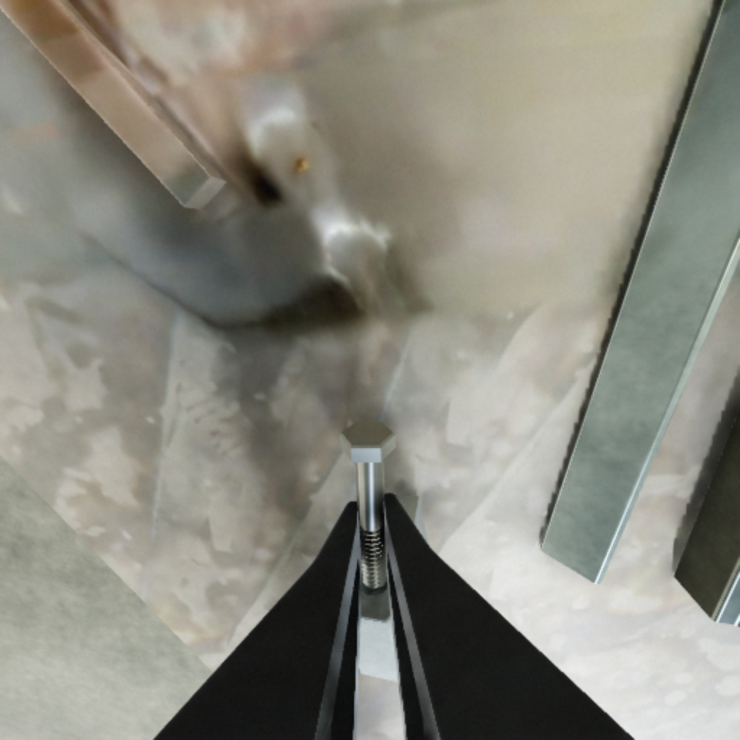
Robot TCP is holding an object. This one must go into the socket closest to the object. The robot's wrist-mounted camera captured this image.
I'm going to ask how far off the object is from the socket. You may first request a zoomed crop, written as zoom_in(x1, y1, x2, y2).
zoom_in(290, 480, 440, 630)
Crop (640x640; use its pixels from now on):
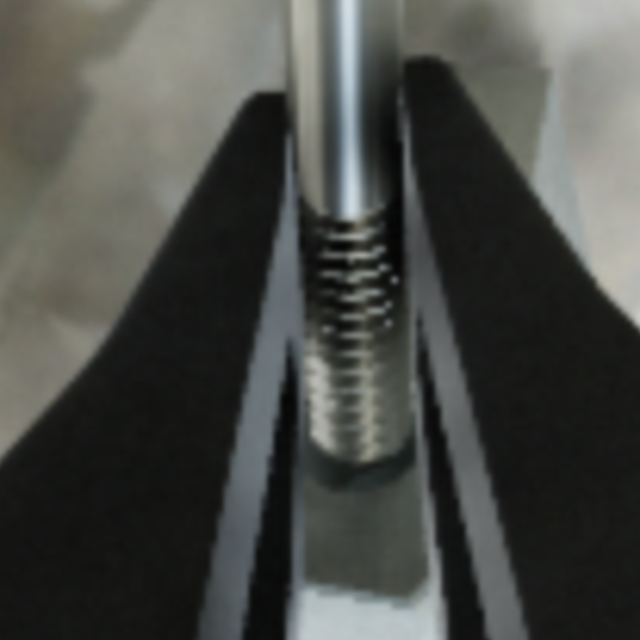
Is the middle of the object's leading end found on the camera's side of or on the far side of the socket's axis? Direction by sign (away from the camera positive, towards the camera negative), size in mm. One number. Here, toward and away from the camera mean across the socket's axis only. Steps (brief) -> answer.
Leading end at (361, 422), socket at (362, 428)
Gap along the axis ≈ 3.0 mm
Pushed straight in, it lands at (369, 450)
Its miss has a component of 23.7 px towards the camera
Scale that way ≈ 11.48 px/mm
Offset = 23.7 / 11.48 = 2.1 mm
=> -2.1
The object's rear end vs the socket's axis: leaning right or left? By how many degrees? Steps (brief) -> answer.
Leading end at (361, 422)
30 mm back along its center line: (345, 106)
If it were straight, that would be at (273, 103)
The difference has a component of 68.4 px right
At about 14.99 px/mm, that's 68.4 / 14.99 = 4.6 mm
Its rear end leans asin(4.6 / 30) = 9° that way, so its leading end points left
=> 9° right
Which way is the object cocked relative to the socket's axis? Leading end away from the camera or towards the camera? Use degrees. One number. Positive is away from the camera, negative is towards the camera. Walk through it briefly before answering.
If it were straight, the object would be seen about 41° from end-on
It's seen about 38° from end-on
Its rear end leans 41 - 38 = 3° towards the camera, so its leading end points away from the camera
=> +3
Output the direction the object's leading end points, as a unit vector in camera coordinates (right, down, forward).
[0.04, 0.93, 0.37]
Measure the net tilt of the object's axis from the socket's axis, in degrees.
10
